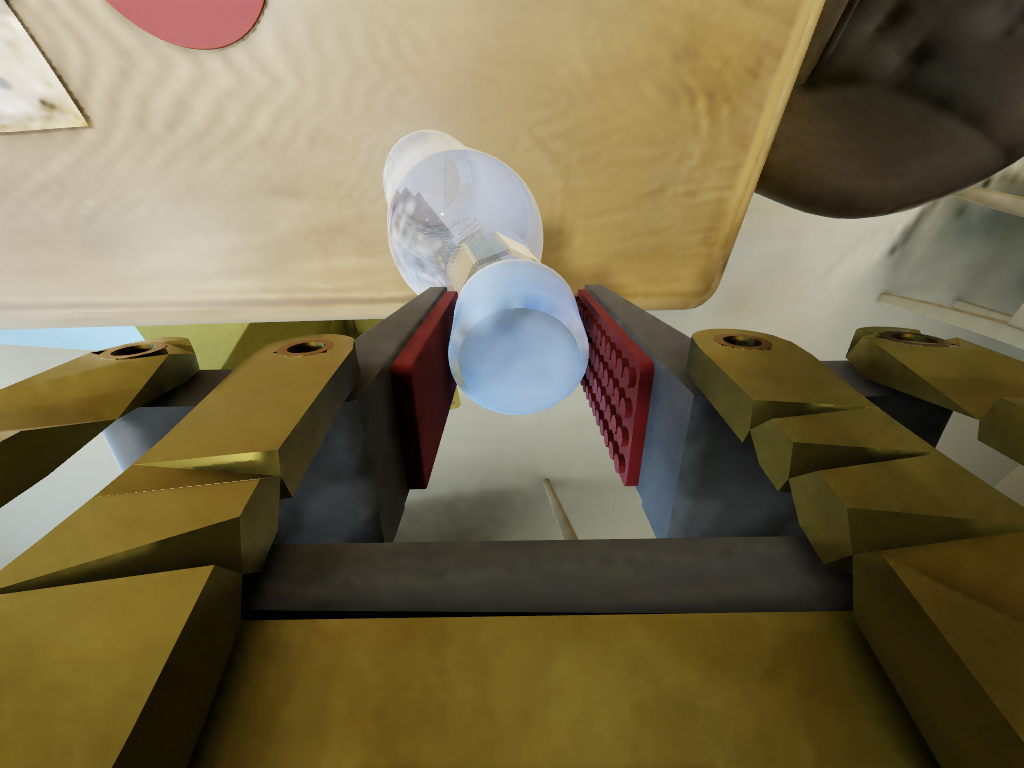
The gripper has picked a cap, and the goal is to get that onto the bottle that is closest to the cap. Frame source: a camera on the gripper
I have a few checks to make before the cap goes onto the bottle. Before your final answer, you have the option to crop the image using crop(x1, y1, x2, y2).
crop(420, 200, 650, 430)
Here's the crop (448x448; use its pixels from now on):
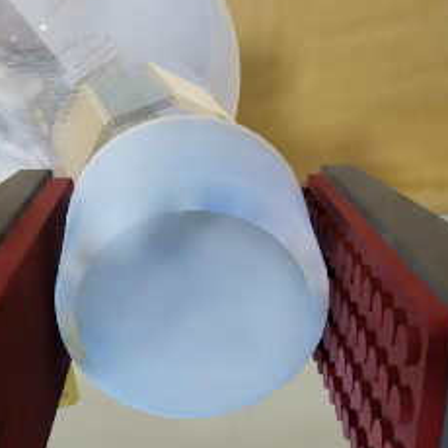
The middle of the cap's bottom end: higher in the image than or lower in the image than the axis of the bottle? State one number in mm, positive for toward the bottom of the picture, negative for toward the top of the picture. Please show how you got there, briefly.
Leading end at (186, 229), bottle at (167, 188)
Gap along the axis ≈ 10.2 mm
Pushed straight on, it lands at (168, 200)
Its miss has a component of 11.9 px toward the bottom of the picture
Scale that way ≈ 6.5 px/mm
Offset = 11.9 / 6.5 = 1.8 mm
Final answer: 1.8
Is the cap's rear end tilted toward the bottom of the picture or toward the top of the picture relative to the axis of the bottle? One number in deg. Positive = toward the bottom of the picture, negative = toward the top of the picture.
1
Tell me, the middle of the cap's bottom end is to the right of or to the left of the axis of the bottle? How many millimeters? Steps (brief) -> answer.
Leading end at (186, 229), bottle at (167, 188)
Gap along the axis ≈ 10.2 mm
Pushed straight on, it lands at (168, 200)
Its miss has a component of 0.8 px to the right
Scale that way ≈ 6.74 px/mm
Offset = 0.8 / 6.74 = 0.1 mm
Final answer: 0.1 mm right
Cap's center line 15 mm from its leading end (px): (190, 285)
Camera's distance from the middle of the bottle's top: 11.5 cm
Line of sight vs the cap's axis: 26°
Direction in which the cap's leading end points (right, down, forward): [-0.02, -0.58, 0.81]
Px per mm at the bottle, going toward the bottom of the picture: 6.6
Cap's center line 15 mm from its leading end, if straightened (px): (219, 282)
